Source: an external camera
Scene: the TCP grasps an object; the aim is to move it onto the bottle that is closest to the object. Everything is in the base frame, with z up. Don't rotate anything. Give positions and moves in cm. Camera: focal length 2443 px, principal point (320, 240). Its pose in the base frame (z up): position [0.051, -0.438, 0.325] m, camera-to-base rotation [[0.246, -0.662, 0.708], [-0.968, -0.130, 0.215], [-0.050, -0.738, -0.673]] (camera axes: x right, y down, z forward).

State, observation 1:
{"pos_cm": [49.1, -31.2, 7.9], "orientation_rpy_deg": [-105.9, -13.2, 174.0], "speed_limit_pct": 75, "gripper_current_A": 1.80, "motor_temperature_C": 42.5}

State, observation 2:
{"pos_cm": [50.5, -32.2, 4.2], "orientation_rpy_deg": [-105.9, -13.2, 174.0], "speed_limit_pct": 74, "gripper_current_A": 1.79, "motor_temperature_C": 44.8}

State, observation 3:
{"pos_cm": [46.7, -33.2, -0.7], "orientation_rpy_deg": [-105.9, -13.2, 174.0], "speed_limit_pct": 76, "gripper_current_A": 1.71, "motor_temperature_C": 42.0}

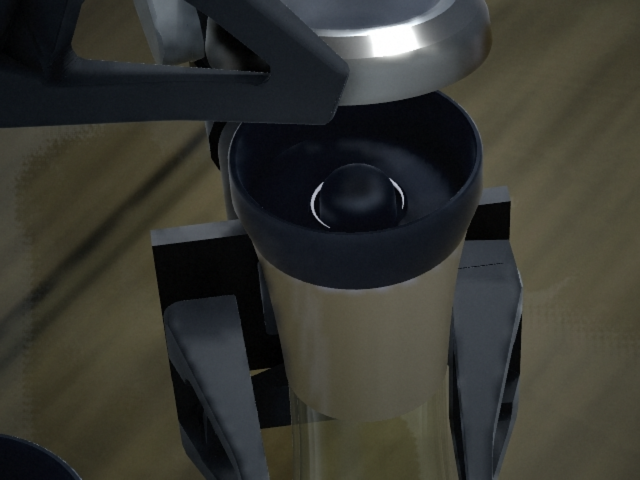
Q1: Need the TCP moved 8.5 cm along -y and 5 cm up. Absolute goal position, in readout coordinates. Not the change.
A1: [46.7, -41.7, 4.3]

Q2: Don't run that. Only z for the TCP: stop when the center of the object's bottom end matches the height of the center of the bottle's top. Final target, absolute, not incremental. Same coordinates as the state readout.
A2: [46.7, -33.2, -3.8]

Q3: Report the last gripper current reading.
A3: 1.71 A

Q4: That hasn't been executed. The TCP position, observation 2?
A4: [50.5, -32.2, 4.2]
